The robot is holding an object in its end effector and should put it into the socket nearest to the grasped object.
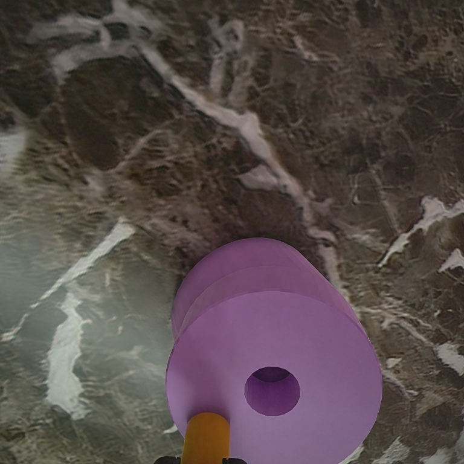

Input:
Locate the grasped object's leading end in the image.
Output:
x=208, y=427
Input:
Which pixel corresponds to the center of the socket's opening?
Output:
x=272, y=391
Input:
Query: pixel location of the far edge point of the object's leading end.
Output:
x=207, y=444
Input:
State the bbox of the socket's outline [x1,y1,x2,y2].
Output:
[244, 366, 300, 416]
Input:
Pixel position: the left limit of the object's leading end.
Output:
x=186, y=426
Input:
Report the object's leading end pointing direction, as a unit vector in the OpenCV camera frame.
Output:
[0.01, -0.32, 0.95]
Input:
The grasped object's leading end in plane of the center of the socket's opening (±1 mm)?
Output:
yes
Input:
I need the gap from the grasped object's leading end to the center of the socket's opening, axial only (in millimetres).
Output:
1
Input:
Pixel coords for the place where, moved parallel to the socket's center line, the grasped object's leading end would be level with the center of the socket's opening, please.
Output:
x=208, y=425
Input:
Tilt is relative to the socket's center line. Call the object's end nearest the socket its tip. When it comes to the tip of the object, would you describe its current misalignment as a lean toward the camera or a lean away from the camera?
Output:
Toward
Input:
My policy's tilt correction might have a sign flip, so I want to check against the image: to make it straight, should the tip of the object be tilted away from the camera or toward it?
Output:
The tip should be tilted away from the camera.
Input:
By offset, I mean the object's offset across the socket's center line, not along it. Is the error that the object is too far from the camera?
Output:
Yes
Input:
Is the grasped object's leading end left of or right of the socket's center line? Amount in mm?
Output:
16 mm left
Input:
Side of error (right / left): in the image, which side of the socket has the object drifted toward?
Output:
Left
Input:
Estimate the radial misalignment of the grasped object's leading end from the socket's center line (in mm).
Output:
20
